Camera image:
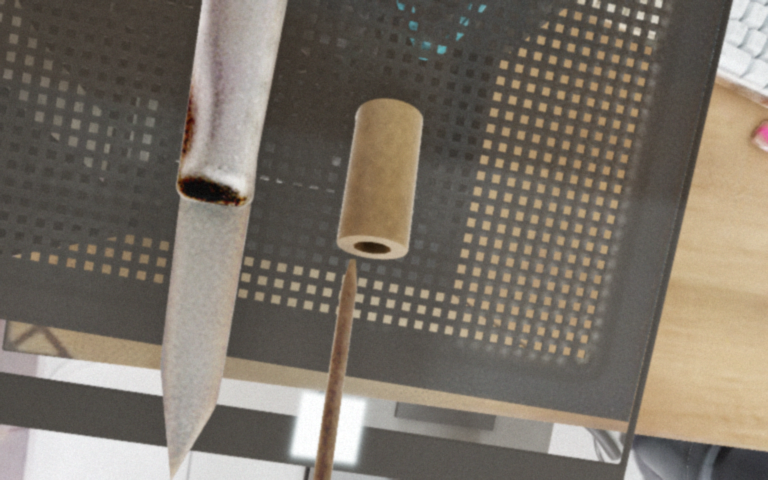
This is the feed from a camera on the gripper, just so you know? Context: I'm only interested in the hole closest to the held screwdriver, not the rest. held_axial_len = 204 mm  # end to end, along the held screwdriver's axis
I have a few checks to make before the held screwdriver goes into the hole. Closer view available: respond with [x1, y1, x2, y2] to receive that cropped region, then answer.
[310, 230, 420, 340]
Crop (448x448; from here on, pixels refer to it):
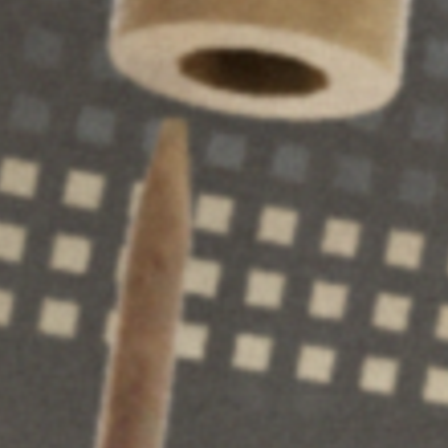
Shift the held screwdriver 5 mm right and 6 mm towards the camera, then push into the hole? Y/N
No. Swing the held screwdriver's back end 7.3° away from the camera, pivoting on its leading end. Then make that move, and guide it straight in.
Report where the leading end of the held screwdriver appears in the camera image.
[175, 122]
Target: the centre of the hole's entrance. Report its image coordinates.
[252, 73]
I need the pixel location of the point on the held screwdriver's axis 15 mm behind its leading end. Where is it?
[144, 333]
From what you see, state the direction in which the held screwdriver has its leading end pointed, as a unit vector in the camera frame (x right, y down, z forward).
[0.11, -0.89, 0.44]
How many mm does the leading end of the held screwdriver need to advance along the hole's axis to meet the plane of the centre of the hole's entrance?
2 mm
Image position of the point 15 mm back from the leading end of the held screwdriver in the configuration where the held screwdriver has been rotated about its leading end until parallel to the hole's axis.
[143, 341]
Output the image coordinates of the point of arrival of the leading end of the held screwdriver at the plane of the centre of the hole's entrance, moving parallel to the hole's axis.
[179, 92]
